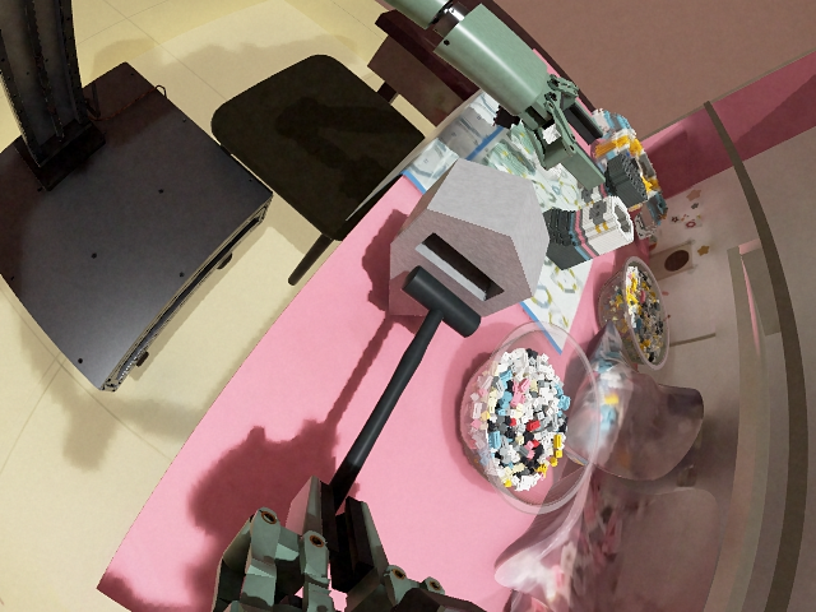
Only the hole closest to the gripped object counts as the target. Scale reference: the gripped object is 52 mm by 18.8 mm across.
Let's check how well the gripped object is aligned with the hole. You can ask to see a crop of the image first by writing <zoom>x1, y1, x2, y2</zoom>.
<zoom>240, 162, 690, 612</zoom>
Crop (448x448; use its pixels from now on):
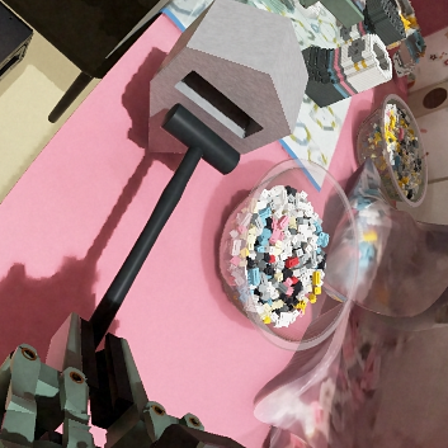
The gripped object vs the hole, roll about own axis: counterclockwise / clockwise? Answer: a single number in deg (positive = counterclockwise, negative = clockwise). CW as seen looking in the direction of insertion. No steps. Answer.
-1.3
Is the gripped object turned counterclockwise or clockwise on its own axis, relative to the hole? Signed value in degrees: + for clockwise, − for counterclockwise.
1.3
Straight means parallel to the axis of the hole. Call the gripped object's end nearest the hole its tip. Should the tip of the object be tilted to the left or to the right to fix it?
The tip should be tilted to the left.
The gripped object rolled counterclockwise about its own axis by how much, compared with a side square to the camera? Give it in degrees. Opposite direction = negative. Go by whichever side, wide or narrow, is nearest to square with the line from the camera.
-20.6
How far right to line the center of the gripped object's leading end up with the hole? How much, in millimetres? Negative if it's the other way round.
0.8
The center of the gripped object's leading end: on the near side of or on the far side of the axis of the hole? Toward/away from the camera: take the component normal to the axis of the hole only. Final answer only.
Far side
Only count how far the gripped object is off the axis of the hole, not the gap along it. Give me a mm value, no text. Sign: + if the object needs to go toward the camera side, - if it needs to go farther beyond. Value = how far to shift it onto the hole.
16.6
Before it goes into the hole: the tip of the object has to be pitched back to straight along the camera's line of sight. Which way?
Away from the lens
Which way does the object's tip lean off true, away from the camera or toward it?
Toward
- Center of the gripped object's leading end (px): (207, 128)
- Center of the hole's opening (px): (219, 107)
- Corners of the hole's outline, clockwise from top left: (173, 86), (193, 69), (265, 128), (241, 139)
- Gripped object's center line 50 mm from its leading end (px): (171, 195)
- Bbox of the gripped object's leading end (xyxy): [175, 101, 238, 153]
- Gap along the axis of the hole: 6.7 mm
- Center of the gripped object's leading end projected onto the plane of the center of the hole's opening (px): (211, 120)
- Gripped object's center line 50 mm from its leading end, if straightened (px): (175, 195)
